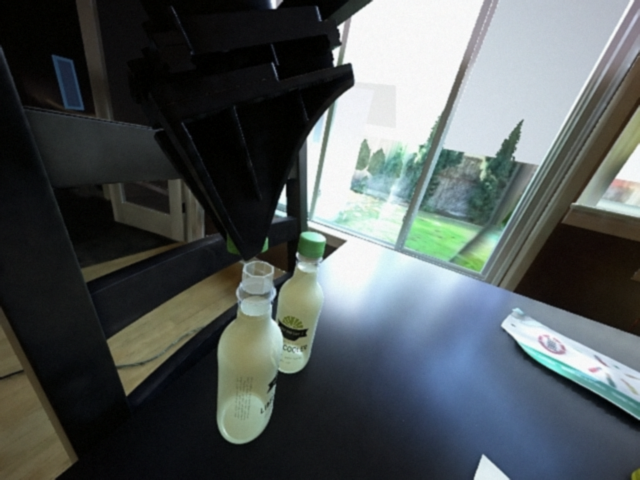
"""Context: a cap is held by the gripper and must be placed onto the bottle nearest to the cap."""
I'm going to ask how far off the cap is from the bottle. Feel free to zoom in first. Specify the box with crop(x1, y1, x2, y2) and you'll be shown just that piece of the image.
crop(170, 210, 280, 320)
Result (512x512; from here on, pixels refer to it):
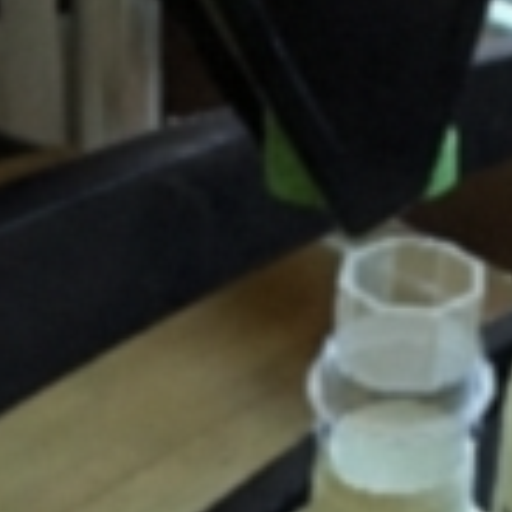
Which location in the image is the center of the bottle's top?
[414, 273]
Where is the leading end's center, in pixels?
[364, 179]
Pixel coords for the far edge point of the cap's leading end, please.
[369, 153]
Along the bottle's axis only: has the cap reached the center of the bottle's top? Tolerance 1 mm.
no
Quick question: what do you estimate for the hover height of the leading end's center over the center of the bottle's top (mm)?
9
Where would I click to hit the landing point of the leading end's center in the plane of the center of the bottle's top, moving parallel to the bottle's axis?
[360, 232]
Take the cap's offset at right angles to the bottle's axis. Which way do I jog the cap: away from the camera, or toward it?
toward
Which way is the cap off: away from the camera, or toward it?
away
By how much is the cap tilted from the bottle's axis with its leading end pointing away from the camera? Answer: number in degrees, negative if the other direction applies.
-9
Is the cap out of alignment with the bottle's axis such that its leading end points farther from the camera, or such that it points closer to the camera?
closer
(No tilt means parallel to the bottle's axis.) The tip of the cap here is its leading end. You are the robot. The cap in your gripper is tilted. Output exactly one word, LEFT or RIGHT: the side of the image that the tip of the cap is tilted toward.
RIGHT
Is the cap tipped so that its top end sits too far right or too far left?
left
